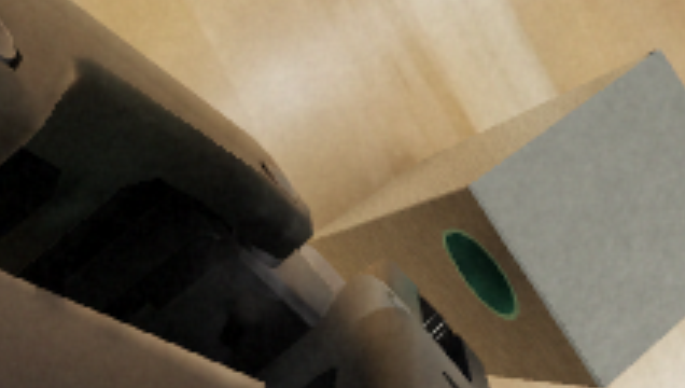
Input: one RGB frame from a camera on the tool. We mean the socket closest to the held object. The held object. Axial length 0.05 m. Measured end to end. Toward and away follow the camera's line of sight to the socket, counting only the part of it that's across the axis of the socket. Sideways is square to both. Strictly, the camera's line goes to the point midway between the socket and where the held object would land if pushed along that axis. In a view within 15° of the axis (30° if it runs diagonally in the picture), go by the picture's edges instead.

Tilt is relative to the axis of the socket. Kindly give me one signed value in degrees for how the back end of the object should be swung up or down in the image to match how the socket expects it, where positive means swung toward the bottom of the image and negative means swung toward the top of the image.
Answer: -6.9°
